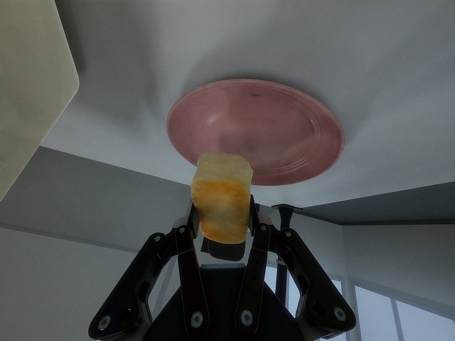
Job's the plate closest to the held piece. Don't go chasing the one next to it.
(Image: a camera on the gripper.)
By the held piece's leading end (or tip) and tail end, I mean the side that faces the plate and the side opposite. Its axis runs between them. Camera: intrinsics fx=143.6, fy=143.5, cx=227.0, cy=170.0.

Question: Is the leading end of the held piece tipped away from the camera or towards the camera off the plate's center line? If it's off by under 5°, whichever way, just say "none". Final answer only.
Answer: away
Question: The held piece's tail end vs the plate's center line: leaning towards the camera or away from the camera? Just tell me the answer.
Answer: towards
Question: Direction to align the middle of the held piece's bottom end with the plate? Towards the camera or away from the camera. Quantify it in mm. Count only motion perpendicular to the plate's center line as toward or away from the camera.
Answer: Can't tell exactly from this view: somewhere between 17 mm towards and 6 mm towards. I'd look again from closer, or from another side.
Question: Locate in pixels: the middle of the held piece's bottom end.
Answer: x=226, y=190
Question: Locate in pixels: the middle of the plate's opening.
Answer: x=245, y=157
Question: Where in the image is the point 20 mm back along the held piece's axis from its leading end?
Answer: x=222, y=202
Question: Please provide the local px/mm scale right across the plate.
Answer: 0.8
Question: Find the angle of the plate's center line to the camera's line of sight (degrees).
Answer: 59.6
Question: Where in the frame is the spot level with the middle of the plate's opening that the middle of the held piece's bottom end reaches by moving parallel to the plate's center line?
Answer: x=232, y=158
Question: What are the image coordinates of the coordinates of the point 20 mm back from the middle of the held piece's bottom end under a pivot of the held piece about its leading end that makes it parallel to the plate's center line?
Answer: x=222, y=206
